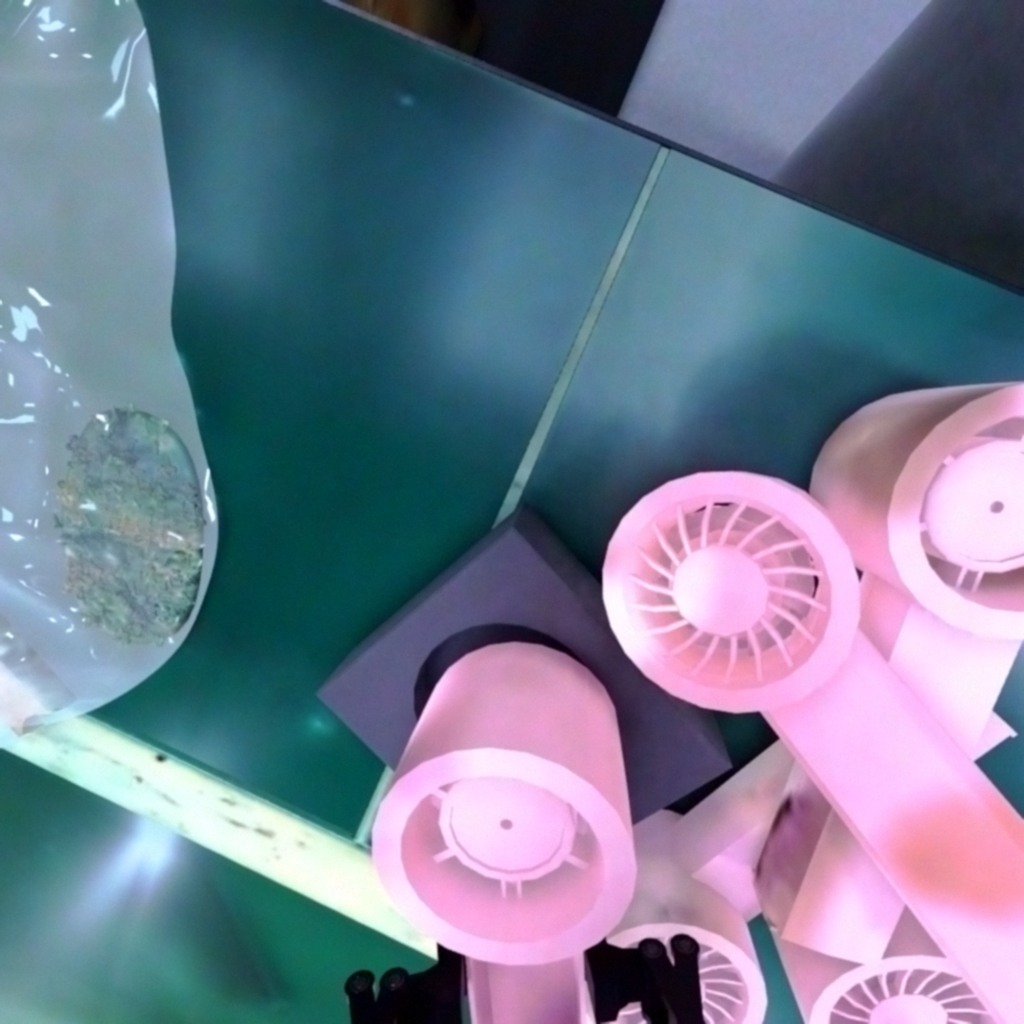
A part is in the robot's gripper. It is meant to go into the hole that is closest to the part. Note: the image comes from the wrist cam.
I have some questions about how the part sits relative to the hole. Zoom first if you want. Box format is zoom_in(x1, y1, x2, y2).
zoom_in(330, 450, 780, 900)
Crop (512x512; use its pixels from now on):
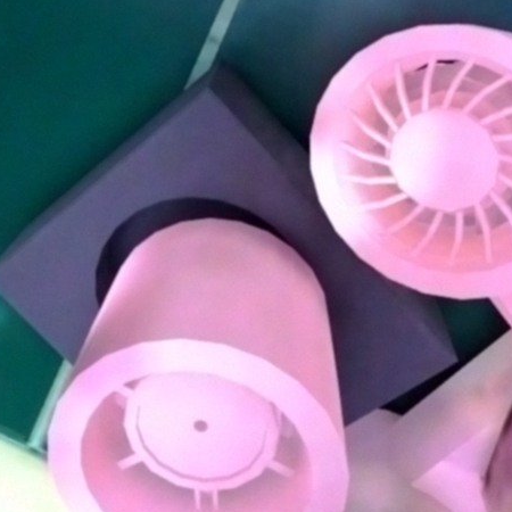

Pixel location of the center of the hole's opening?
(200, 296)

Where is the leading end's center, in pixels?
(217, 317)

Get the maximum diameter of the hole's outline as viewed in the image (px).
220 px

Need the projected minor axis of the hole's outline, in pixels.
187 px

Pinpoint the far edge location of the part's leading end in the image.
(197, 404)

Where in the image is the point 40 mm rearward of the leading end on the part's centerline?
(199, 437)

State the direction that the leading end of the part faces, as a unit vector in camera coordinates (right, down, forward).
[0.12, -0.25, 0.96]

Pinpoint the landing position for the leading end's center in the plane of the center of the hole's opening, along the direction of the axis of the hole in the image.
(221, 298)

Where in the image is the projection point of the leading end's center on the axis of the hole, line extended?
(195, 315)

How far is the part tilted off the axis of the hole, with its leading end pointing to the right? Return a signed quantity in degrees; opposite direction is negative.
-1

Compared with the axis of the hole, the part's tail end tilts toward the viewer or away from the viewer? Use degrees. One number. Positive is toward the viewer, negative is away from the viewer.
1

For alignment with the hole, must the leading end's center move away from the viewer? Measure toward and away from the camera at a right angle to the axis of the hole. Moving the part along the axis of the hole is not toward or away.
yes

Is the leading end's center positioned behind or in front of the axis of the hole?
in front
